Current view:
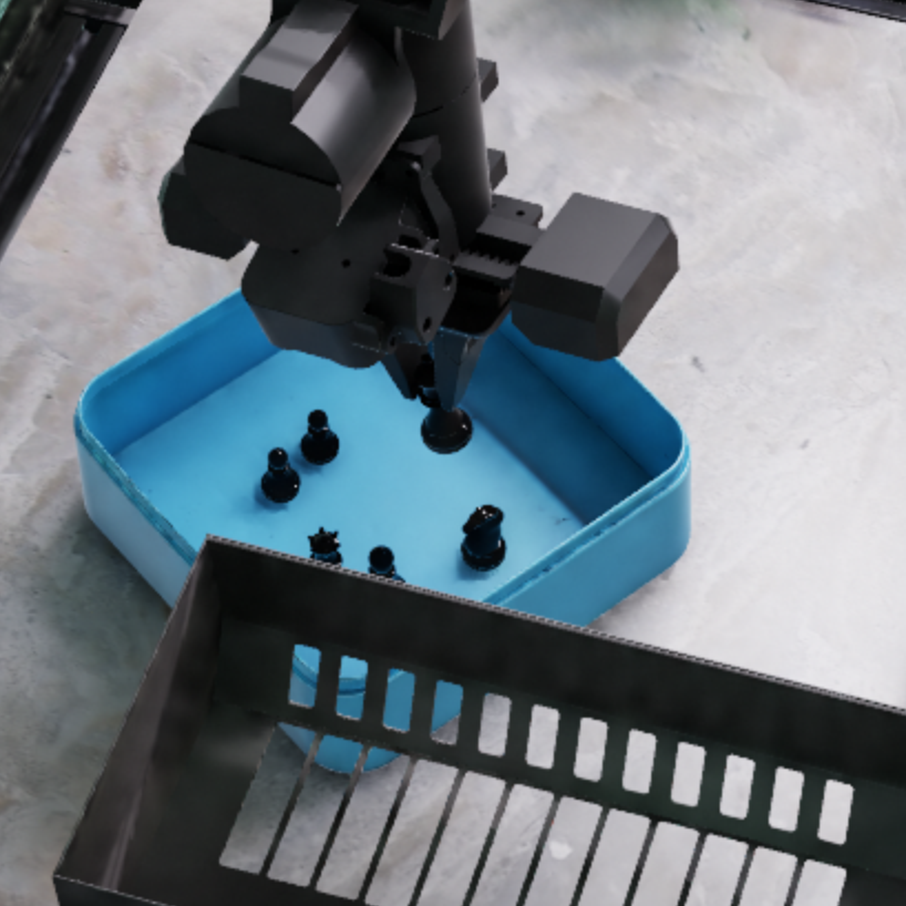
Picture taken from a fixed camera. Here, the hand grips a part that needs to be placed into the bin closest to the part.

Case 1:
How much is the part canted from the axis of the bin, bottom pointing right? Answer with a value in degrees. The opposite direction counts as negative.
+8.3
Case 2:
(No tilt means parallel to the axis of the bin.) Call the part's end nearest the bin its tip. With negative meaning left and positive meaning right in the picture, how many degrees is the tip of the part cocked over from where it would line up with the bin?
8.3°
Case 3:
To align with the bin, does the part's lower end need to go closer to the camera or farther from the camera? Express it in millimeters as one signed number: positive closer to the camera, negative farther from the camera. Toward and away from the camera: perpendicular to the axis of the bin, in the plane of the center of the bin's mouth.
-16.2
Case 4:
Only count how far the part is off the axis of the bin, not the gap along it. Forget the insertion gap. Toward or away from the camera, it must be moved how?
Away from the camera
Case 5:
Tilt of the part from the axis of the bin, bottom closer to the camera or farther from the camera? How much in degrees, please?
Closer, 1.4°
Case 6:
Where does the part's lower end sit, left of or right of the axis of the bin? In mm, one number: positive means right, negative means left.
+25.3
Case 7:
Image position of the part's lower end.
(447, 434)
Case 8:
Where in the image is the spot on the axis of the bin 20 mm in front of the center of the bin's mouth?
(379, 390)
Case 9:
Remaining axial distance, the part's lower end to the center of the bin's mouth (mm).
11.3 mm
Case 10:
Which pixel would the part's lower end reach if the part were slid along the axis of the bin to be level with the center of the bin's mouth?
(448, 452)
